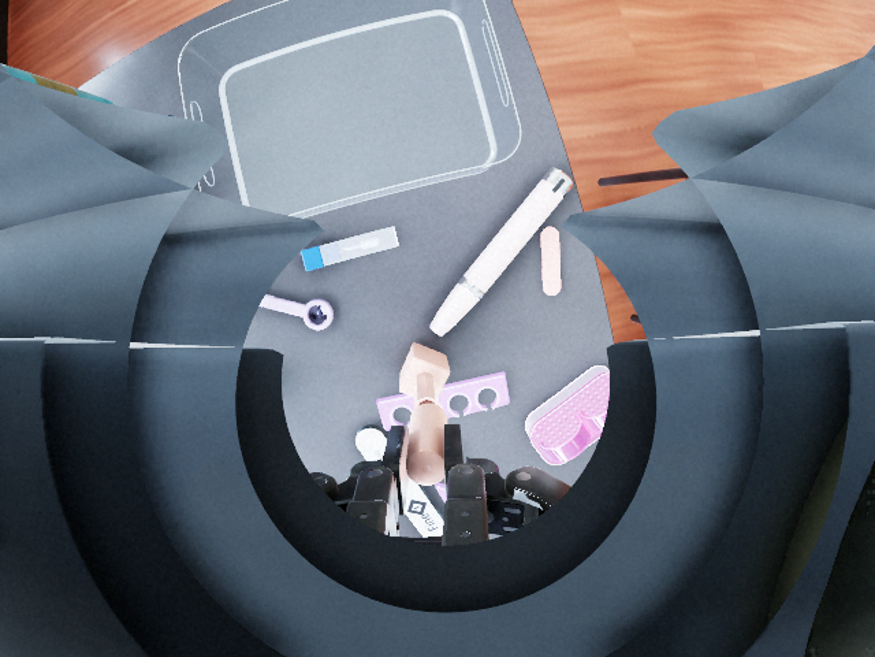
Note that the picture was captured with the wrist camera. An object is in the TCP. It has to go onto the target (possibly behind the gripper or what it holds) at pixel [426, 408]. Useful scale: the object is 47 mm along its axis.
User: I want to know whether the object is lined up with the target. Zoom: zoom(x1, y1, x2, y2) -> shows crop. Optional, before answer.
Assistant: zoom(360, 350, 500, 490)
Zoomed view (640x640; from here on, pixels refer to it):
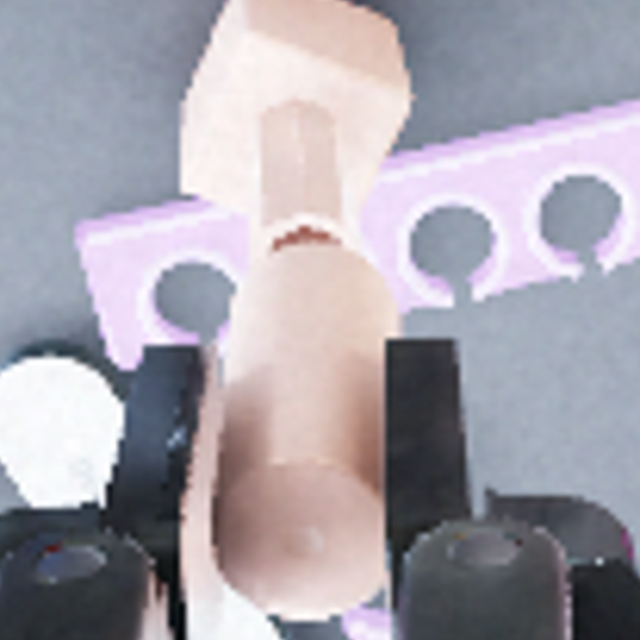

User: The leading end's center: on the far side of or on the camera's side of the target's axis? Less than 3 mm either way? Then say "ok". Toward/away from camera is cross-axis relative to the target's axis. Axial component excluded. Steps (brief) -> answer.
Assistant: Leading end at [315, 319], target at [306, 266]
Gap along the axis ≈ 25.1 mm
Pushed straight on, it lands at [307, 232]
Its miss has a component of 33.6 px towards the camera
Scale that way ≈ 7.79 px/mm
Offset = 33.6 / 7.79 = 4.3 mm
Answer: camera's side

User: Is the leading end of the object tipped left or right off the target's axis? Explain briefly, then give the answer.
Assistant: Leading end at [315, 319]
30 mm back along its center line: [307, 451]
If it were straight, that would be at [327, 451]
The difference has a component of 19.9 px left
At about 10.64 px/mm, that's 19.9 / 10.64 = 1.9 mm
Its back end leans asin(1.9 / 30) = 4° that way, so its leading end points right
Answer: right
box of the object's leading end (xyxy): [232, 242, 398, 394]
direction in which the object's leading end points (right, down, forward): [0.01, -0.22, 0.97]
